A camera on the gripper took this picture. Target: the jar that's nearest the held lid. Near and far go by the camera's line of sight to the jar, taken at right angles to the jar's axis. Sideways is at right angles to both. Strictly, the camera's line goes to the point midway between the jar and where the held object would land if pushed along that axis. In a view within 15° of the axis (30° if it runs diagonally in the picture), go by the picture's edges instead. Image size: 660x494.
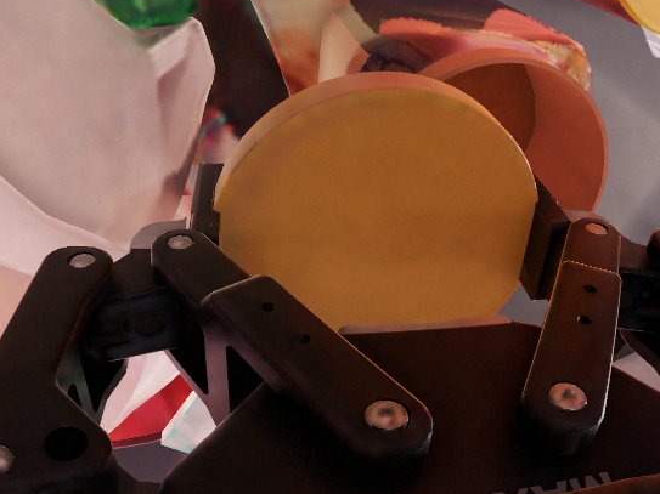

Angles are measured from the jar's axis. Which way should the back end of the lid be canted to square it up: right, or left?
It should be canted right.

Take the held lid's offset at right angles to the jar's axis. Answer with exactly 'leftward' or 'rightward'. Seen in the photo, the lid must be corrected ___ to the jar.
rightward
